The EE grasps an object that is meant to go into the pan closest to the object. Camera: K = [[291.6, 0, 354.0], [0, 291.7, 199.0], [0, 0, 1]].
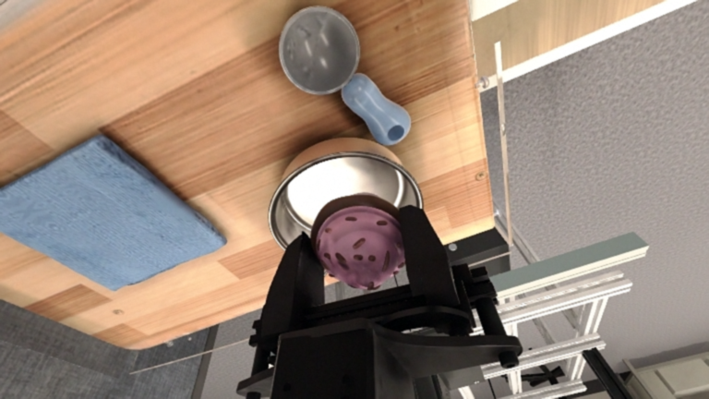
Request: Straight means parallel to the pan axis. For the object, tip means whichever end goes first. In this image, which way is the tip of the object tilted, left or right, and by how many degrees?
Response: Right, 9 degrees
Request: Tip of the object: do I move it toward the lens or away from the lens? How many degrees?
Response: Toward the lens, 14°
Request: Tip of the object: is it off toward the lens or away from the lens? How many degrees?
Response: Away from the lens, 14°
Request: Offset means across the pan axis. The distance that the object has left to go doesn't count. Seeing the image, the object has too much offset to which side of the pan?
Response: The right
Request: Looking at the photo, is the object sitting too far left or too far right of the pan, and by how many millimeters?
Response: Too far right, 9.8 mm
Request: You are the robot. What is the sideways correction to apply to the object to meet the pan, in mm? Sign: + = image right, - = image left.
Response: -9.8 mm
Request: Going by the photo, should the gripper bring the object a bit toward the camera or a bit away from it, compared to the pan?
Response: A bit away from the camera, 11.6 mm.
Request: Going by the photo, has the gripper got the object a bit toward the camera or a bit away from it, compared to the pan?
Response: A bit toward the camera, 11.6 mm.
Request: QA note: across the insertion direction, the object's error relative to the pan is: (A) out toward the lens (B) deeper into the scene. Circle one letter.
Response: A
